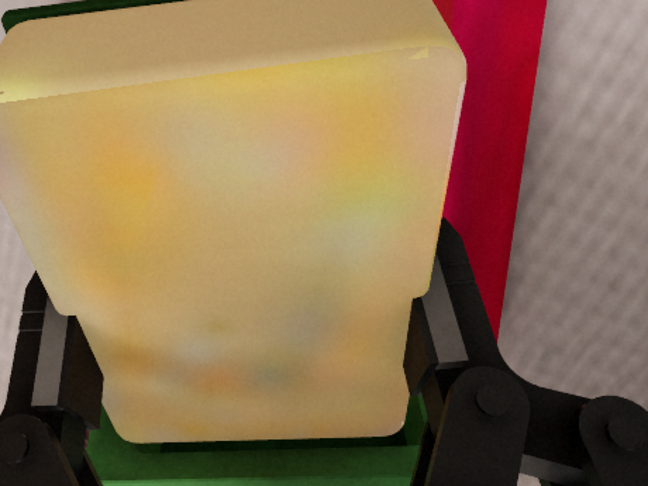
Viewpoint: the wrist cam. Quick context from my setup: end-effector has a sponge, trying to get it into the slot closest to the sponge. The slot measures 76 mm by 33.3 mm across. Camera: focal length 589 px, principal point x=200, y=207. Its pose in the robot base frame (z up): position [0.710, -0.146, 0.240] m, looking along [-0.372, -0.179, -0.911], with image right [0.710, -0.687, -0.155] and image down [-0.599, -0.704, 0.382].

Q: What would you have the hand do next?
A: Shift the sponge 4.6 mm right. Then slide it straight in.
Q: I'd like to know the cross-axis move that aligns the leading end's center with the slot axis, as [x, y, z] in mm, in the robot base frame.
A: [3.7, -2.7, -0.5]
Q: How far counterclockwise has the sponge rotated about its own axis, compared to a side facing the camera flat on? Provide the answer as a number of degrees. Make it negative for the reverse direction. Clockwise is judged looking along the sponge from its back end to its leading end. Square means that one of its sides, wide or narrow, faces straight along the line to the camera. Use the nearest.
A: -6
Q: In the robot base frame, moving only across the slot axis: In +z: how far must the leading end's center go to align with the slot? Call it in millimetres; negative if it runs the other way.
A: -0.5
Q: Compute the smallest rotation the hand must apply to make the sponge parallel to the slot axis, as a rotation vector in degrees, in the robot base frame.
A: [-1, 0, 1]
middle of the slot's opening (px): x=273, y=391
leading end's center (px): x=256, y=389
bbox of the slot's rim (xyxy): [132, 334, 429, 453]
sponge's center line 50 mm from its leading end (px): x=238, y=270
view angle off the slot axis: 31 degrees
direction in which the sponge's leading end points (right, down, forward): [0.14, 0.73, 0.67]
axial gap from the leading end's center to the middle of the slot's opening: 1.8 mm
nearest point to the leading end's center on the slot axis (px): x=272, y=387
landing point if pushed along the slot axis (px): x=256, y=392
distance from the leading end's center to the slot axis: 4.6 mm
